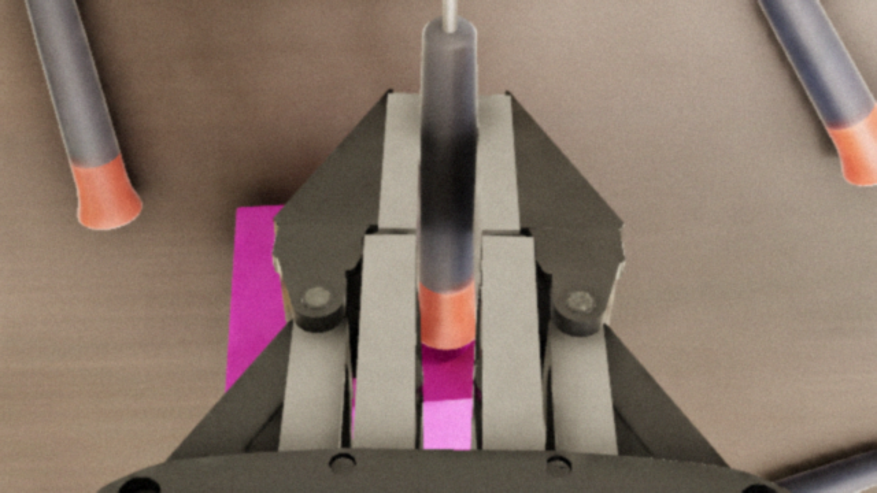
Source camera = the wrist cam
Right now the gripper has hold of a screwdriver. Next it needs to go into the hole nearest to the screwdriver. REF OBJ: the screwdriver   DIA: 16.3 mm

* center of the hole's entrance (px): (430,335)
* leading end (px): (445,321)
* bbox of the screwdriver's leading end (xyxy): [408, 292, 483, 351]
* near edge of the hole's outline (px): (430,364)
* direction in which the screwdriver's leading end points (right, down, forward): [0.00, 0.66, 0.75]
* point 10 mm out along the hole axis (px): (431,302)
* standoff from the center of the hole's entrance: 3.9 mm
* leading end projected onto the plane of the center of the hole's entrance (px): (445,334)
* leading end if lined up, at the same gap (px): (430,322)
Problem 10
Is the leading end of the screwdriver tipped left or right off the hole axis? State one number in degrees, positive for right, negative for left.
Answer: 1
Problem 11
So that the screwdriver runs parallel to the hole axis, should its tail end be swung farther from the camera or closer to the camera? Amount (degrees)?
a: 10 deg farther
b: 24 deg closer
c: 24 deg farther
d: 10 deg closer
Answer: a
